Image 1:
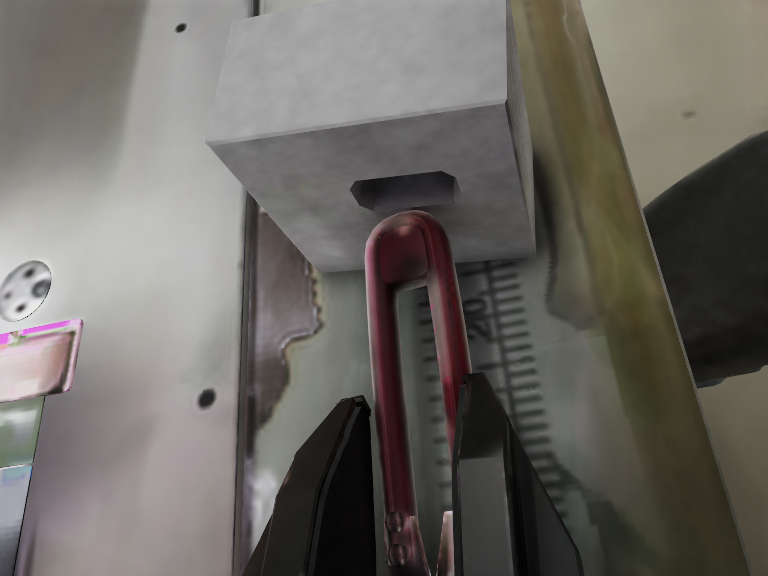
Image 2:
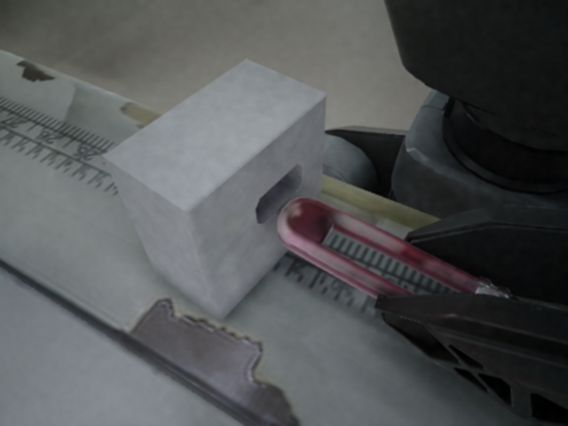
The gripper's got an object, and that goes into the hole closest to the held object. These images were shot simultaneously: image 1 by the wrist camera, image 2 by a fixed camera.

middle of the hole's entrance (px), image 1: (405, 192)
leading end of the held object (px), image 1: (404, 216)
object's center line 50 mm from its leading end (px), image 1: (427, 444)
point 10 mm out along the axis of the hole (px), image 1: (402, 232)
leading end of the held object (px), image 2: (282, 212)
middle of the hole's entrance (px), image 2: (279, 194)
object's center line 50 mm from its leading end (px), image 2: (425, 287)
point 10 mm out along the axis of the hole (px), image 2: (304, 208)
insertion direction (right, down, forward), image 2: [-0.78, -0.46, 0.42]
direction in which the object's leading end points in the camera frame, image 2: [-0.85, -0.44, 0.28]
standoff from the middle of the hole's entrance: 2 mm
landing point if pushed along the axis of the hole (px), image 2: (277, 209)
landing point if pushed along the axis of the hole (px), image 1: (404, 207)
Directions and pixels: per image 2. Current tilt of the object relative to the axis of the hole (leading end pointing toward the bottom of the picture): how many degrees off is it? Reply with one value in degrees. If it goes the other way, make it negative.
2.9
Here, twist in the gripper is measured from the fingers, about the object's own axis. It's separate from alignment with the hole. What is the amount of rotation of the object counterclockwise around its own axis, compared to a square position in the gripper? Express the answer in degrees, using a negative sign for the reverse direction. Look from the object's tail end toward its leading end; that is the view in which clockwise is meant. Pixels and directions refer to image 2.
5.7
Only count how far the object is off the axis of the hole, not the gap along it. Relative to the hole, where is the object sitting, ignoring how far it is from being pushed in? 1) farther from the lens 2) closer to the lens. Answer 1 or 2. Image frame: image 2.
1
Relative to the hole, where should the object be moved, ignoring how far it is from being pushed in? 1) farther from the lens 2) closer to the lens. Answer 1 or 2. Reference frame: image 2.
2
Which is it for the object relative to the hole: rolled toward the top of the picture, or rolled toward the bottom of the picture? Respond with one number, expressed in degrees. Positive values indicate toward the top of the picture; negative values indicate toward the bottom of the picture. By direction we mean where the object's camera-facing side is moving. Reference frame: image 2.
-6.6
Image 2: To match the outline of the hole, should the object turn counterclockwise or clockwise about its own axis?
clockwise
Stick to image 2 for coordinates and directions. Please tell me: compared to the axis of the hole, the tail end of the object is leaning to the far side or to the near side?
far side
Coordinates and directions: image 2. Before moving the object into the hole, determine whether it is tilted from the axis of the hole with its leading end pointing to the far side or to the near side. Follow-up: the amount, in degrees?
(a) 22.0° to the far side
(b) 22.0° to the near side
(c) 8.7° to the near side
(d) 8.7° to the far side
c
